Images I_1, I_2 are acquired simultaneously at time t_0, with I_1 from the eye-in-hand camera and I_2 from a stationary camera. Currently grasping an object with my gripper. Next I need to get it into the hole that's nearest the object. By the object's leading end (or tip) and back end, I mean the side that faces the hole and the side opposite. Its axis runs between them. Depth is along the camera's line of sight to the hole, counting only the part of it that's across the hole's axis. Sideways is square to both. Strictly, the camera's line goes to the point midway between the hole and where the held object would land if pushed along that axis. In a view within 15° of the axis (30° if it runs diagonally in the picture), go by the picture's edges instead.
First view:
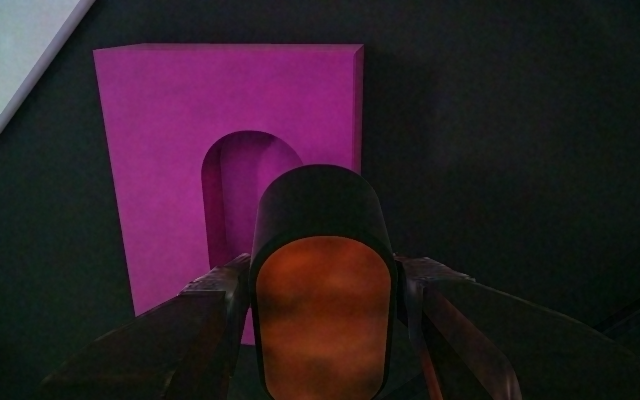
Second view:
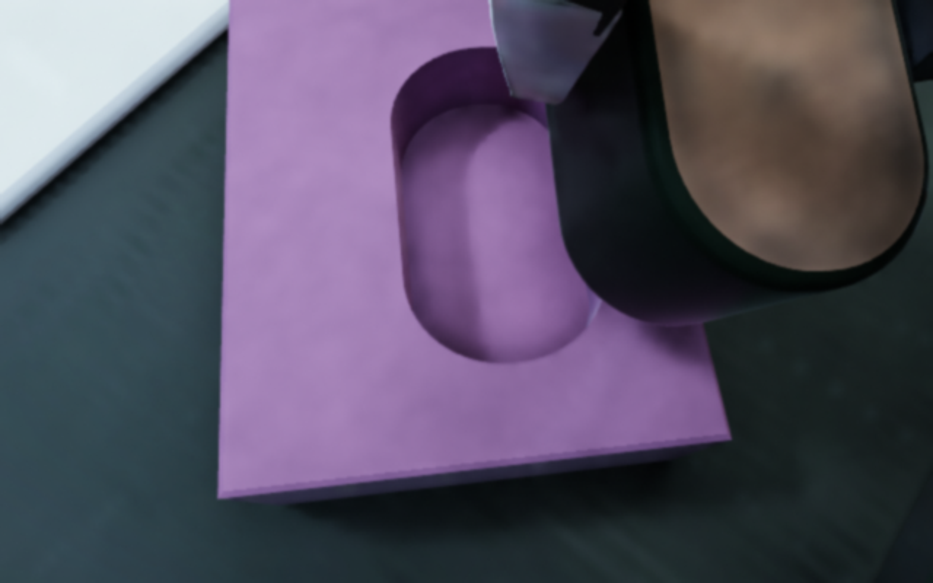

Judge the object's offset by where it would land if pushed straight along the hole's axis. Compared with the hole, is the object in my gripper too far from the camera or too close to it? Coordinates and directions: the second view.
It's too far from the camera.
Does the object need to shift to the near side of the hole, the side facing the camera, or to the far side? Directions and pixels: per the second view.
near
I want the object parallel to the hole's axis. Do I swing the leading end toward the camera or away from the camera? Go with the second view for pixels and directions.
Toward
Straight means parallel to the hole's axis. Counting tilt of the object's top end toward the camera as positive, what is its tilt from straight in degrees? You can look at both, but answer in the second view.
6°
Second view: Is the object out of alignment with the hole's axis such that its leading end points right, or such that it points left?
Left
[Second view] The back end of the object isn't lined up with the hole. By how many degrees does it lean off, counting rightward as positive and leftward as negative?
+14°
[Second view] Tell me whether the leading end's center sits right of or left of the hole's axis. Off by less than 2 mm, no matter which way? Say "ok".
Right
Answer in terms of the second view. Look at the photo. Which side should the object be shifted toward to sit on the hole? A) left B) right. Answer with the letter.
A
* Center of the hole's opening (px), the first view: (256, 226)
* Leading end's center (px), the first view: (319, 257)
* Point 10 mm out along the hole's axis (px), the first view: (248, 237)
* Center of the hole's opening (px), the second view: (493, 190)
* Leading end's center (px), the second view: (647, 126)
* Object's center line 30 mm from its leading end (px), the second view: (758, 23)
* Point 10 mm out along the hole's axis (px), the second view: (494, 163)
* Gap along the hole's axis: 0.0185 m
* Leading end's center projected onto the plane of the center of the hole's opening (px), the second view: (624, 181)
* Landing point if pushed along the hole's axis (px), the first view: (327, 233)
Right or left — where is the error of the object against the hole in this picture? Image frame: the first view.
Right
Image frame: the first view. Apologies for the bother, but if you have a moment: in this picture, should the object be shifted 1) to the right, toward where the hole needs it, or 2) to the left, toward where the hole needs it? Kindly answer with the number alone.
2
